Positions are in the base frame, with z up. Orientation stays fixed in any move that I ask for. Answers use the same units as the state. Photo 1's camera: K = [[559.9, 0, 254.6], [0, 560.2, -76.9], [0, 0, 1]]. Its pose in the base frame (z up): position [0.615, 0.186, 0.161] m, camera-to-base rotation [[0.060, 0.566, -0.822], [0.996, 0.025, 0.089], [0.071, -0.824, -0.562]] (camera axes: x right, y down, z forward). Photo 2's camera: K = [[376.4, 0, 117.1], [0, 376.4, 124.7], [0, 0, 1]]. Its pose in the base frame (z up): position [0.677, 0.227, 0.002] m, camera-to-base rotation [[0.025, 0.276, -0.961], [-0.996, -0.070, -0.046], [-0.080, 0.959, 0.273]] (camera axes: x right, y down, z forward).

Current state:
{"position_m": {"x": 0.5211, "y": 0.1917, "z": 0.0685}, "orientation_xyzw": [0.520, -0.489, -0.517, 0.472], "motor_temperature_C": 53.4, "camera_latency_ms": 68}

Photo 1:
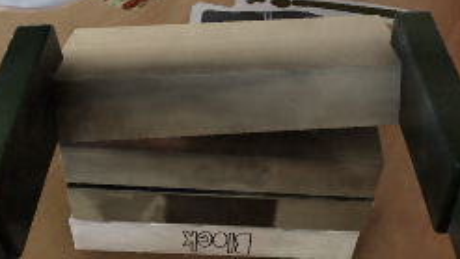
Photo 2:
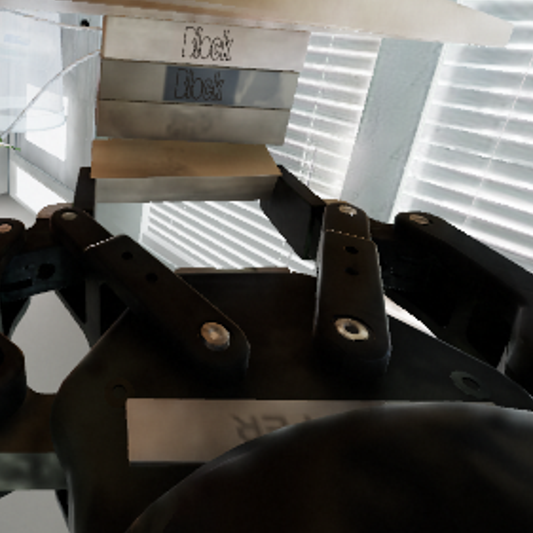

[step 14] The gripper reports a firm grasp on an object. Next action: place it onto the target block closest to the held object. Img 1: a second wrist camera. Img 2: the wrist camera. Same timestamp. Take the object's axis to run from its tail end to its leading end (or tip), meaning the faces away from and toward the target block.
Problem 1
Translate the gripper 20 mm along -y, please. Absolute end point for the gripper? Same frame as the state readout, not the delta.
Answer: {"x": 0.5211, "y": 0.1717, "z": 0.0685}
